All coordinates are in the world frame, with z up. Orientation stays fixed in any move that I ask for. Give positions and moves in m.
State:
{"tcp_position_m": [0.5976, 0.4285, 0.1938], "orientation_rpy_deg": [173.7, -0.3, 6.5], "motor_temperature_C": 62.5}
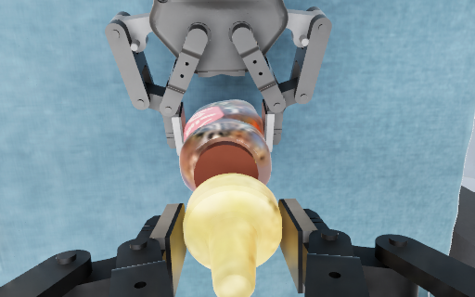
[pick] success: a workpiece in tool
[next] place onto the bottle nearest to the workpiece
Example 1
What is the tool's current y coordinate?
0.4285
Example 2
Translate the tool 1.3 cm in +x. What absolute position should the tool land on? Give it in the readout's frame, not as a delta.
[0.6106, 0.4285, 0.1938]
